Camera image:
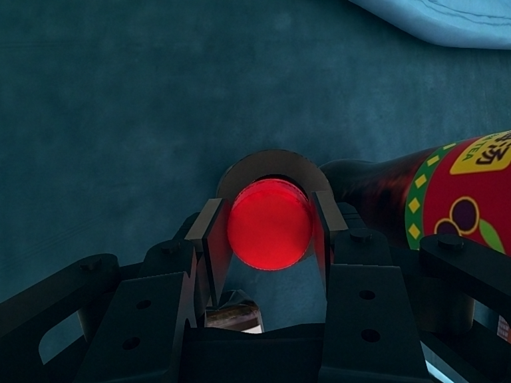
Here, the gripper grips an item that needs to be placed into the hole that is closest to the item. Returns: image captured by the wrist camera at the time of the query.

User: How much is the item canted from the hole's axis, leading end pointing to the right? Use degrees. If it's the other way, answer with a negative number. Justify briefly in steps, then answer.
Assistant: Leading end at (271, 217)
10 mm back along its center line: (270, 226)
If it were straight, that would be at (269, 221)
The difference has a component of 1.2 px to the right
At about 2.74 px/mm, that's 1.2 / 2.74 = 0.4 mm
Its tail end leans asin(0.4 / 10) = 2° that way, so its leading end points to the left
So: -2
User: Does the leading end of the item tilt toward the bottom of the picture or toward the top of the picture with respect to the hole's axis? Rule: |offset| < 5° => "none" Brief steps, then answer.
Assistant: Leading end at (271, 217)
10 mm back along its center line: (270, 226)
If it were straight, that would be at (269, 221)
The difference has a component of 4.6 px toward the bottom of the picture
At about 2.71 px/mm, that's 4.6 / 2.71 = 1.7 mm
Its tail end leans asin(1.7 / 10) = 10° that way, so its leading end points toward the top of the picture
So: up
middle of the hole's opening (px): (274, 209)
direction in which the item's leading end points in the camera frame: [0.06, -0.26, 0.96]
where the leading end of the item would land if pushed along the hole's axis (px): (274, 209)
